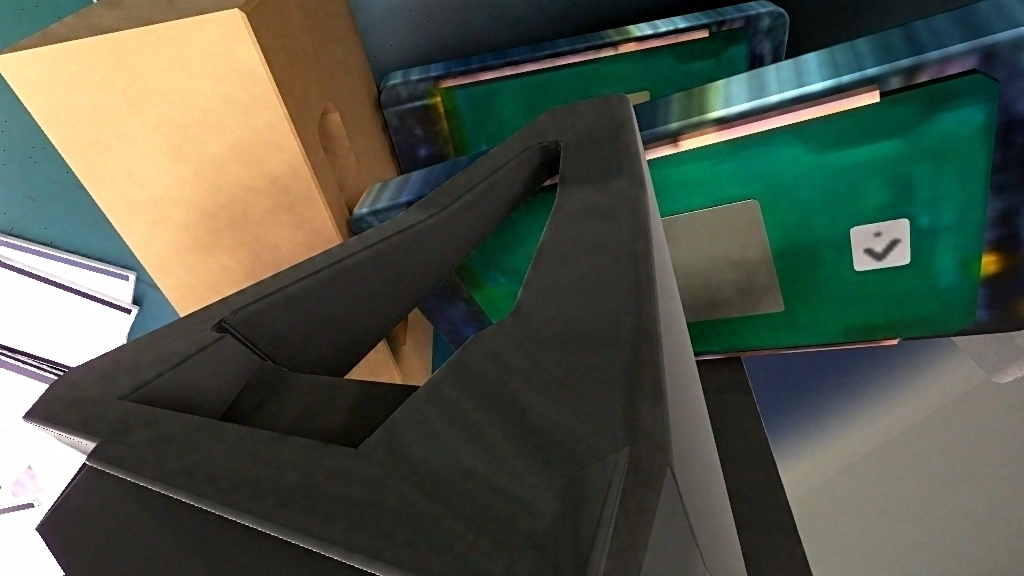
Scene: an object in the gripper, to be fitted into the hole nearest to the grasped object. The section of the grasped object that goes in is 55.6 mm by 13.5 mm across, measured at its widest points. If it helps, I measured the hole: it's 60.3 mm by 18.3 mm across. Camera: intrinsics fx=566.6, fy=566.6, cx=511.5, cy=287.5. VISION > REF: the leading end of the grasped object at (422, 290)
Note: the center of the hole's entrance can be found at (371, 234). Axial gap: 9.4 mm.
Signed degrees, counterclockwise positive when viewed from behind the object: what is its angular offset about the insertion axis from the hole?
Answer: +5
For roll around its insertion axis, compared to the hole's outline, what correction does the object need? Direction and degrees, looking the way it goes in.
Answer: Clockwise 5°
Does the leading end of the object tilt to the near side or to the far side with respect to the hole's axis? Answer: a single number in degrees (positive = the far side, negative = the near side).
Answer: 26
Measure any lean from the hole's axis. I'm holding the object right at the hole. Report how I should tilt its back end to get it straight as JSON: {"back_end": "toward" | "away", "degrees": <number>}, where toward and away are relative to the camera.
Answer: {"back_end": "away", "degrees": 26}
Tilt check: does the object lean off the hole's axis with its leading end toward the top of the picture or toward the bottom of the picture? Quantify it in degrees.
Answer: Down, 1 degree
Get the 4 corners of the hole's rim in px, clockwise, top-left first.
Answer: (330, 92), (409, 304), (405, 351), (314, 129)
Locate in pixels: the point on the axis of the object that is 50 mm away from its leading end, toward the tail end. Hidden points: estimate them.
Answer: (633, 253)
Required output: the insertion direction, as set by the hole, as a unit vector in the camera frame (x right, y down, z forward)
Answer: [-0.98, 0.17, 0.04]
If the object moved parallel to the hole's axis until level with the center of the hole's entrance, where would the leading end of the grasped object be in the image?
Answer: (382, 297)
